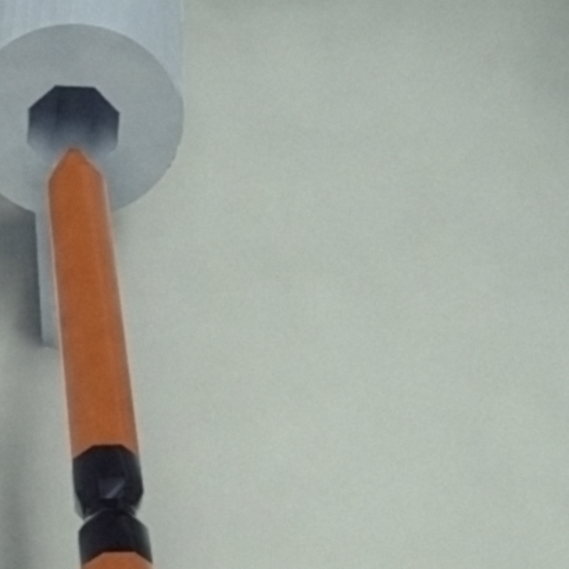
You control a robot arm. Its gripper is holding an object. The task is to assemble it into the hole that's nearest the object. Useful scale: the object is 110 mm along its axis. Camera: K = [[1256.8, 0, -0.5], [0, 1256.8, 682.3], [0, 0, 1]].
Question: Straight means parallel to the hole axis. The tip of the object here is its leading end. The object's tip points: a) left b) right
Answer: a
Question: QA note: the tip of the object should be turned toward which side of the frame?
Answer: Right
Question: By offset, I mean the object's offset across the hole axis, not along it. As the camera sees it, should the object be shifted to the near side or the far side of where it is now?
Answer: the far side
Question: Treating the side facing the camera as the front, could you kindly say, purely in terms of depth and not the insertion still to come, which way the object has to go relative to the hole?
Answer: Toward the back
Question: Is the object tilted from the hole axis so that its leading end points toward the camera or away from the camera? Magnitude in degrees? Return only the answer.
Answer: away, 1°
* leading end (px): [73, 157]
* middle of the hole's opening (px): [72, 128]
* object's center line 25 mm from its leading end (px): [88, 302]
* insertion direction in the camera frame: [0.07, -0.85, 0.52]
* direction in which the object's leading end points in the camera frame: [-0.03, -0.84, 0.54]
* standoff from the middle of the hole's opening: 10.7 mm
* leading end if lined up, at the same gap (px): [68, 184]
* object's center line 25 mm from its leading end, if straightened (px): [63, 306]
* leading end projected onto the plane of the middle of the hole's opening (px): [76, 101]
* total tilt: 6°
